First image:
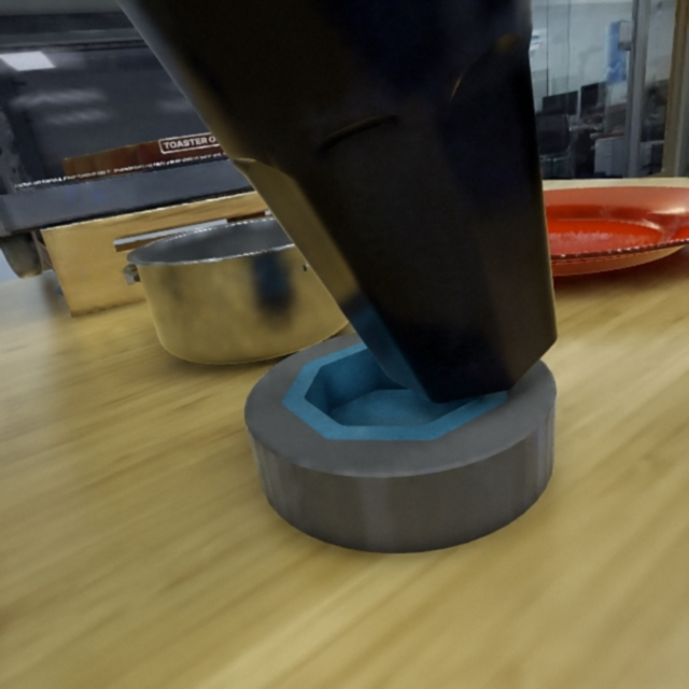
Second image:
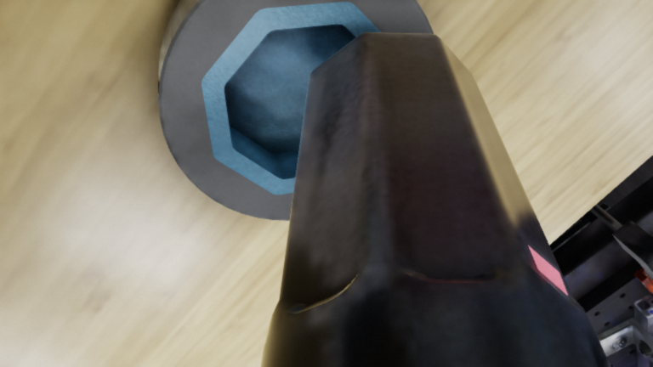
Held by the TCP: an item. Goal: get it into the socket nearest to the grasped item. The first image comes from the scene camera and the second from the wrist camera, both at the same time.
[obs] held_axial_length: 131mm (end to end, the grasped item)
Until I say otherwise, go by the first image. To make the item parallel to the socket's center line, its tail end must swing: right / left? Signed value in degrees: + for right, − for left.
+15
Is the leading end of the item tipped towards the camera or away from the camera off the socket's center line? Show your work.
If it were straight, the item would be seen about 67° from end-on
It's seen about 49° from end-on
Its tail end leans 67 - 49 = 18° towards the camera, so its leading end points away from the camera
Answer: away
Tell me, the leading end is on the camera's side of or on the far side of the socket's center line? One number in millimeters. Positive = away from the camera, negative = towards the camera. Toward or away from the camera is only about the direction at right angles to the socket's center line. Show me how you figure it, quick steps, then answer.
The first image: leading end at (466, 338), socket at (393, 379)
The second image: leading end at (387, 97), socket at (309, 108)
Let g be the gap along the axis, d the offset away from the first image's camera, and s the offset to the right in the first image
s ≈ 23.4 mm
In the first image it looks 10.2 mm out along the axis: 0.89 g + 0.45 d - 0.04 s = 10.2
In the second image it looks 9.2 mm out along the axis: 0.48 g - 0.82 d + 0.31 s = 9.2
Solving: g = 10.6 mm, d = 3.8 mm
Answer: +3.8
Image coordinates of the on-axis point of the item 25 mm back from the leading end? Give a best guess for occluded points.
(442, 274)
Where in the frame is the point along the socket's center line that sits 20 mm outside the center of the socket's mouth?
(387, 320)
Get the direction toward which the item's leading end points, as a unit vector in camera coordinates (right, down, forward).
[0.41, 0.70, 0.58]
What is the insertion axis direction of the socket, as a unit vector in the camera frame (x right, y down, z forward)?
[0.13, 0.92, 0.38]
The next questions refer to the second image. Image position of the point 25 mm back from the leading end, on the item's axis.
(395, 157)
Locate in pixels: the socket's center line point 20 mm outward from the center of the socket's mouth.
(325, 136)
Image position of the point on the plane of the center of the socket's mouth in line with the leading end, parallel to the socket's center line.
(375, 84)
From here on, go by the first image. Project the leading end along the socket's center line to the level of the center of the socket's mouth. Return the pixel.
(468, 369)
